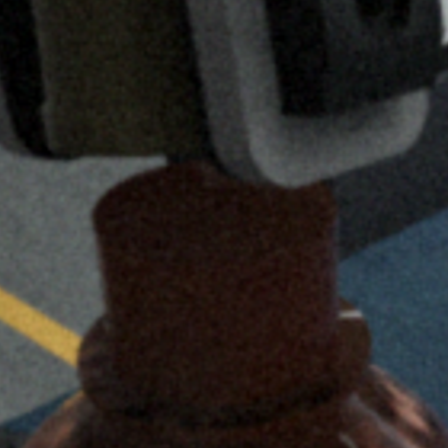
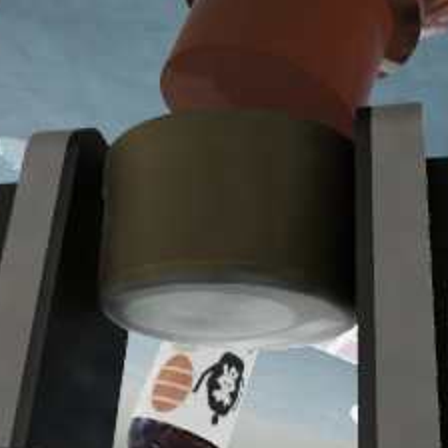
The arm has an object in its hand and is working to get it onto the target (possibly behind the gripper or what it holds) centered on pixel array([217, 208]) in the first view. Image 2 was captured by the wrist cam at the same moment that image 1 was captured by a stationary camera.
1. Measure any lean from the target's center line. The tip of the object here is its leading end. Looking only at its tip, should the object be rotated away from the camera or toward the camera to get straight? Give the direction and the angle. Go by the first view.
Away from the camera, 17°
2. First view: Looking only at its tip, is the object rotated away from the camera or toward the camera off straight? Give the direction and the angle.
Toward the camera, 17°
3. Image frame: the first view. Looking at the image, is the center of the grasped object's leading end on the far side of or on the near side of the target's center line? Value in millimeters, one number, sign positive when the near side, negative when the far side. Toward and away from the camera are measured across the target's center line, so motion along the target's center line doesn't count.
-0.3
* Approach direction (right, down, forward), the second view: [0.34, -0.84, 0.42]
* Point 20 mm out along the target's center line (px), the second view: x=200, y=255
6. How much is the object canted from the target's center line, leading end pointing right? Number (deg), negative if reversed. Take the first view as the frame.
3
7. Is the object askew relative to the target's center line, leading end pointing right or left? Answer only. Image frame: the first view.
Right
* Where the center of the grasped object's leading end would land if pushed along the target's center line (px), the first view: x=215, y=206
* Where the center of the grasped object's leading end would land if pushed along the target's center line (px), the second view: x=258, y=114
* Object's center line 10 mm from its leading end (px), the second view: x=232, y=251
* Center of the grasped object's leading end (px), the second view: x=236, y=171
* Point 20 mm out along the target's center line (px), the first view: x=201, y=24
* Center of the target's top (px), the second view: x=255, y=113
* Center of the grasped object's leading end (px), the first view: x=209, y=132
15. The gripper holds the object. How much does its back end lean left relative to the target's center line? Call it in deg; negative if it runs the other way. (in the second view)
-17
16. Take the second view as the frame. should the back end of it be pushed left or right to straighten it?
left
